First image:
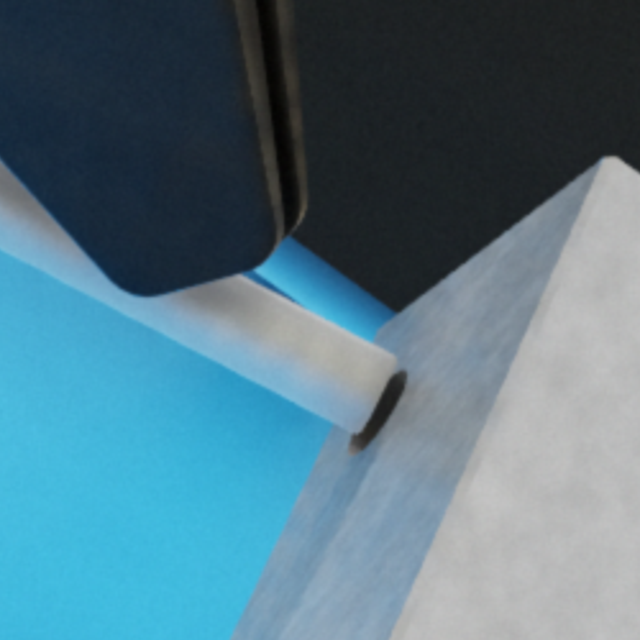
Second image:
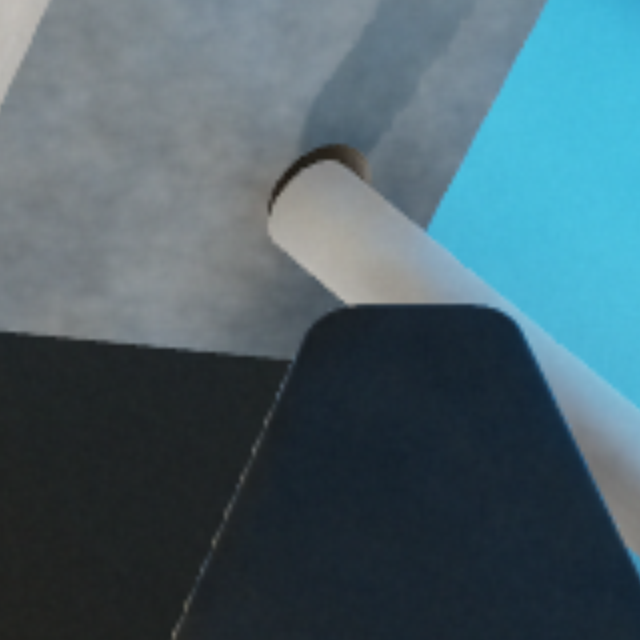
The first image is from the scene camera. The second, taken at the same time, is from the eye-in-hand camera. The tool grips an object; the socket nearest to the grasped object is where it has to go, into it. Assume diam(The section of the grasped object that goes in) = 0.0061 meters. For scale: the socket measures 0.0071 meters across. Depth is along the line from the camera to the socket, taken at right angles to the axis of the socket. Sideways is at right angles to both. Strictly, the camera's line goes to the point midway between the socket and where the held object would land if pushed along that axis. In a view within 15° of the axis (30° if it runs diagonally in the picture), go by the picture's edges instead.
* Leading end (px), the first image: (379, 397)
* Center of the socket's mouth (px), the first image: (377, 412)
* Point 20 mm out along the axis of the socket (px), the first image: (128, 253)
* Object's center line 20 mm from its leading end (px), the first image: (115, 258)
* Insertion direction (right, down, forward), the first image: [0.79, 0.51, 0.33]
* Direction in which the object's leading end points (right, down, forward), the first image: [0.88, 0.46, 0.11]
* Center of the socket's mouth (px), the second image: (320, 194)
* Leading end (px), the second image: (303, 198)
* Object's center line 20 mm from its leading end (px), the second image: (543, 402)
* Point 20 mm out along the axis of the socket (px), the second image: (511, 384)
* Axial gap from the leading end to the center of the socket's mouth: 1 mm
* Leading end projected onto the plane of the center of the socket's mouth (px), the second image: (296, 191)
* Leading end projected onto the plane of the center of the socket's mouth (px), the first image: (389, 403)
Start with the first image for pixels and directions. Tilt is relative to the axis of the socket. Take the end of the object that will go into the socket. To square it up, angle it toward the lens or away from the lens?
Away from the lens
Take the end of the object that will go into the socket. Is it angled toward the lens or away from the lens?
Toward the lens
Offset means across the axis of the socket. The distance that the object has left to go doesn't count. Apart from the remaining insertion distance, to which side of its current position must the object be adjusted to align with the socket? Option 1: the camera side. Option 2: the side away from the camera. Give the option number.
2
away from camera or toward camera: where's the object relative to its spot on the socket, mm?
toward camera, 2 mm
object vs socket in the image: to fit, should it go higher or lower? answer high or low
low
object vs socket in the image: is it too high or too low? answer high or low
high
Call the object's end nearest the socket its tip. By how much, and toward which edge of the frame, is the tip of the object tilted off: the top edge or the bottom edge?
5° toward the top edge
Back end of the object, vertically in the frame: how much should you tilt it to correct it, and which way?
5°, up
